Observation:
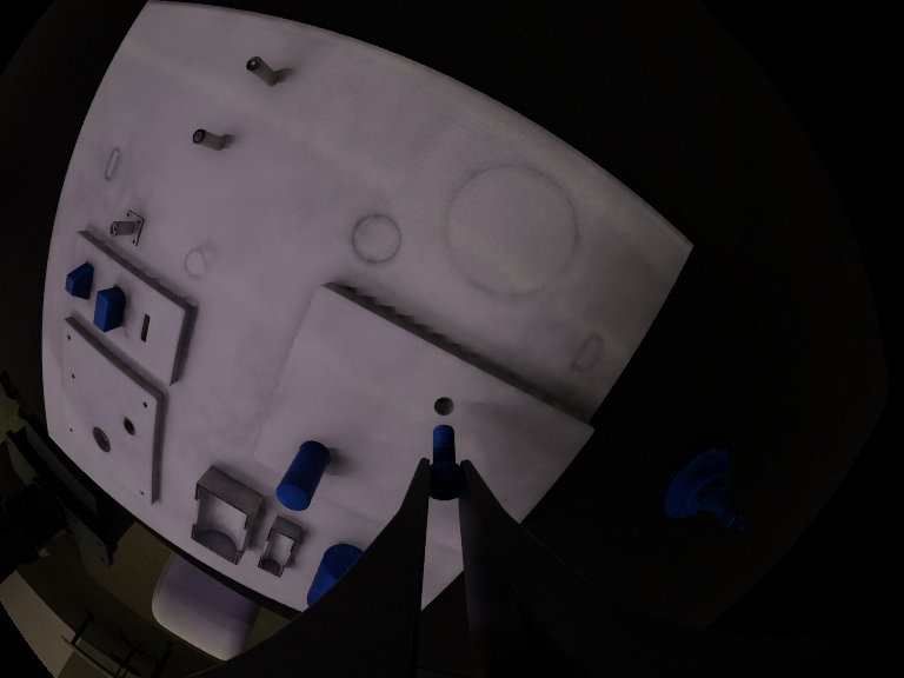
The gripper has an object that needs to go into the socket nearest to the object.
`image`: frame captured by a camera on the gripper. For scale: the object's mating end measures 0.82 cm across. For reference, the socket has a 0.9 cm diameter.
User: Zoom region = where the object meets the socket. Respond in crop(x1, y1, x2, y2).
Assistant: crop(390, 360, 540, 510)
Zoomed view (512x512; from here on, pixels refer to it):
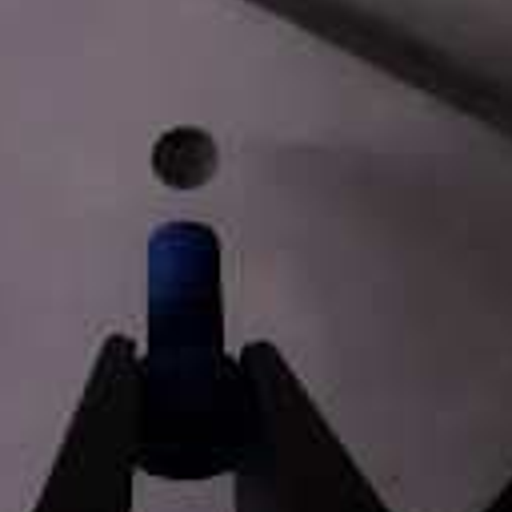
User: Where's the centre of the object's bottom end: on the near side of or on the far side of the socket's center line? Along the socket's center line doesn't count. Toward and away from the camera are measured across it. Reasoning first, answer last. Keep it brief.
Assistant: Leading end at (183, 242), socket at (186, 159)
Gap along the axis ≈ 28.2 mm
Pushed straight in, it lands at (180, 136)
Its miss has a component of 22.7 px to the near side
Scale that way ≈ 6.73 px/mm
Offset = 22.7 / 6.73 = 3.4 mm
=> Near side
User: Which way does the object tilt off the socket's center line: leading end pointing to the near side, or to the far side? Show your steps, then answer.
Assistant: Leading end at (183, 242)
20 mm back along its center line: (184, 381)
If it were straight, that would be at (186, 343)
The difference has a component of 41.4 px to the far side
At about 8.07 px/mm, that's 41.4 / 8.07 = 5.1 mm
Its back end leans asin(5.1 / 20) = 15° that way, so its leading end points to the near side
=> Near side
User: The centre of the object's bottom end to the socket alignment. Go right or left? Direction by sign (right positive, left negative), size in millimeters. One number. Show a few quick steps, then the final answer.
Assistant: Leading end at (183, 242), socket at (186, 159)
Gap along the axis ≈ 28.2 mm
Pushed straight in, it lands at (180, 136)
Its miss has a component of 4.7 px left
Scale that way ≈ 7.45 px/mm
Offset = 4.7 / 7.45 = 0.6 mm
=> 0.6
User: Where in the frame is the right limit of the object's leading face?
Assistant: (220, 241)
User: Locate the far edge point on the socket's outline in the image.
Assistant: (187, 189)
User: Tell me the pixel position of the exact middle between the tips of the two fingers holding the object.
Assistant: (180, 359)
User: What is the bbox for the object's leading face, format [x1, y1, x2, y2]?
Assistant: [147, 216, 219, 267]
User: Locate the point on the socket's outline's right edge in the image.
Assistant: (220, 158)
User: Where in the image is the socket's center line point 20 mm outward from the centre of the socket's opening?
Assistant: (188, 232)
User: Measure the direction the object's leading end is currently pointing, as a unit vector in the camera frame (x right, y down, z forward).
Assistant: [-0.02, -0.50, 0.86]
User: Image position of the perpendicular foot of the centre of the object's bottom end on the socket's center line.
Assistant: (189, 267)
